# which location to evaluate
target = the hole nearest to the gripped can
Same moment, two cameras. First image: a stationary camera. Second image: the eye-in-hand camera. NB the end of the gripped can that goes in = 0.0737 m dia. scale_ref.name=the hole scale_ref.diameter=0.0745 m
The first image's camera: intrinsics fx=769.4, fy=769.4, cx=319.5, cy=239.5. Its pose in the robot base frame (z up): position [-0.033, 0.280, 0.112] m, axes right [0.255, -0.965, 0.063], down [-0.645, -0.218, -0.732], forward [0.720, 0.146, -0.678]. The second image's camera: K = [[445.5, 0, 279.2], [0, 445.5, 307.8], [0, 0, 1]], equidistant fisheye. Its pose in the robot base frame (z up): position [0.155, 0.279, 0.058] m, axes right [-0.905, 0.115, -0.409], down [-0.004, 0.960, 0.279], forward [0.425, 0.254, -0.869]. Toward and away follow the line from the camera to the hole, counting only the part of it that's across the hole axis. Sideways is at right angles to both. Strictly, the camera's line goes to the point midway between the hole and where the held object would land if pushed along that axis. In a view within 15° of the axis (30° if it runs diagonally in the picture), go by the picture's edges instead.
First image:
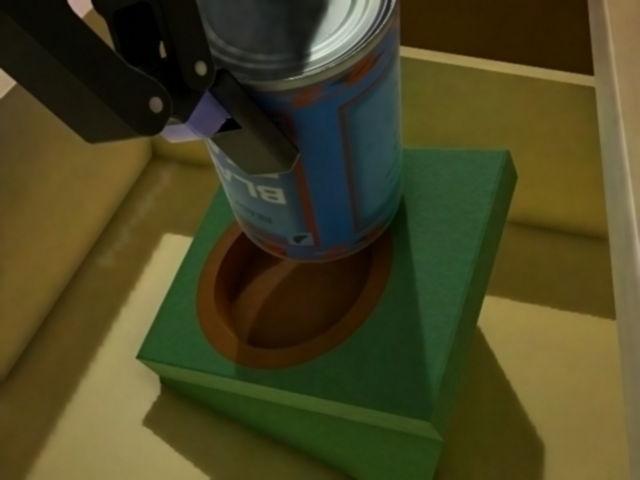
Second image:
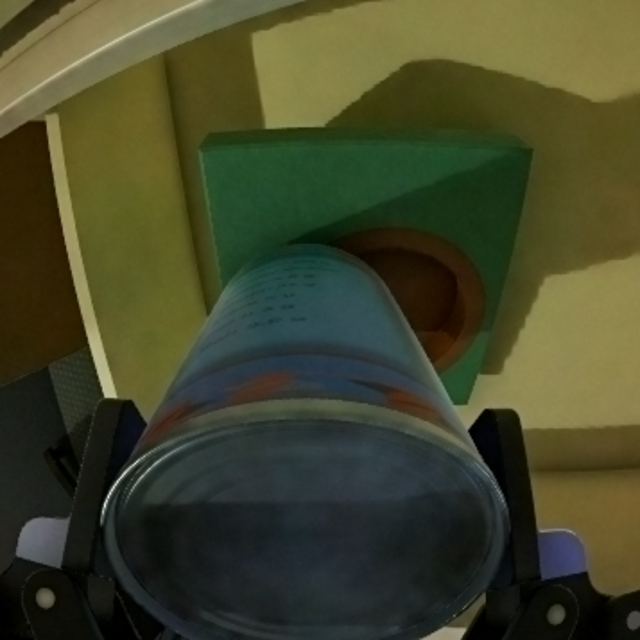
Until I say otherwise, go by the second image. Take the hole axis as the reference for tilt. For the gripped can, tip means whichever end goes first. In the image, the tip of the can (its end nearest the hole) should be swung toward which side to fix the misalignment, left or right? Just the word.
right
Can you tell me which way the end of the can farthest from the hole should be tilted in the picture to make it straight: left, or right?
Left
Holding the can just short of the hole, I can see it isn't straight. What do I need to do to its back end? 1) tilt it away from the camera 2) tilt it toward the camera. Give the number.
1
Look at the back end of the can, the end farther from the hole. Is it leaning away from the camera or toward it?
Toward it
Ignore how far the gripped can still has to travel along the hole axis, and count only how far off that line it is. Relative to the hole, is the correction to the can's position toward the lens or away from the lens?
Away from the lens
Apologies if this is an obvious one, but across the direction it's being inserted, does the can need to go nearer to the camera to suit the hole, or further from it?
further
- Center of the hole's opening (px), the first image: (290, 269)
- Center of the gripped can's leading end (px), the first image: (316, 187)
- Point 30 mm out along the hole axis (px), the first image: (259, 231)
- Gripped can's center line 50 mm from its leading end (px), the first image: (301, 115)
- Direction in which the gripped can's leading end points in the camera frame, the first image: [0.10, 0.47, 0.87]
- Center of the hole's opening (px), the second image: (383, 322)
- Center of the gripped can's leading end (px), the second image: (306, 335)
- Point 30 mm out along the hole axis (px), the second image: (393, 372)
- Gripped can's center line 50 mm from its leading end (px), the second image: (306, 401)
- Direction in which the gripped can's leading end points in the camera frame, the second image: [0.06, -0.33, 0.94]
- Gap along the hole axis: 15.4 mm
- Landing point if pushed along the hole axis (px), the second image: (306, 310)
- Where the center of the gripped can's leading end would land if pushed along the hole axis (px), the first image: (329, 207)
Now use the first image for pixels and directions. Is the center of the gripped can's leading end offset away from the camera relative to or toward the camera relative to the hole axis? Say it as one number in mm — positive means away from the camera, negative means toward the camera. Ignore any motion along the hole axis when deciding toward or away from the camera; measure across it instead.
15.8
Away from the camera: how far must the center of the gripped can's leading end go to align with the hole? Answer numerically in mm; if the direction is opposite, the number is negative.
-15.8
